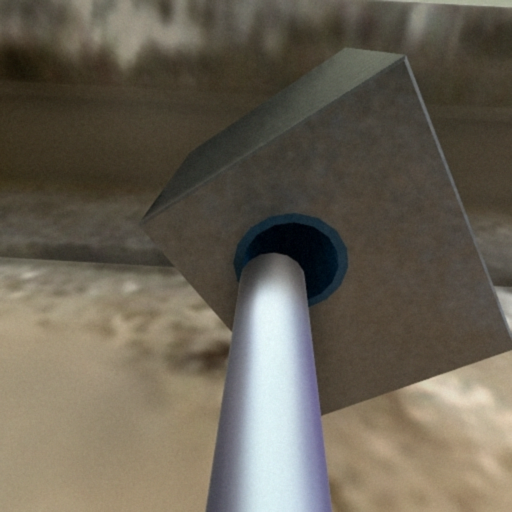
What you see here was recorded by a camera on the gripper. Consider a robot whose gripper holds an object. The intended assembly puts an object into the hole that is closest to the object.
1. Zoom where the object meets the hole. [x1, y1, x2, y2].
[120, 200, 400, 480]
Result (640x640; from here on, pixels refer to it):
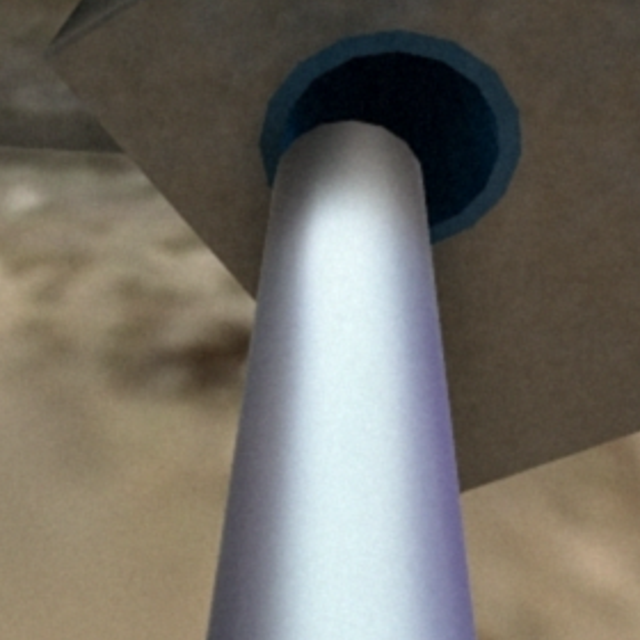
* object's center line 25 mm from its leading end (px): (344, 467)
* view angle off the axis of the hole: 32°
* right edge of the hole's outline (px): (500, 145)
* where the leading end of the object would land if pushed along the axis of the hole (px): (348, 174)
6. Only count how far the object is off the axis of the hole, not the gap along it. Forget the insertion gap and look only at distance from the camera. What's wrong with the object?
Too far from the camera.
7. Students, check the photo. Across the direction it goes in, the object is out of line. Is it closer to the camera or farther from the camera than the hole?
Farther
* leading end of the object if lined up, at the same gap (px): (390, 159)
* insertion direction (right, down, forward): [0.04, -0.51, 0.86]
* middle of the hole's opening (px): (389, 149)
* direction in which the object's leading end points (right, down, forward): [0.05, -0.52, 0.86]
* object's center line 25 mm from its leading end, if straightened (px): (348, 466)
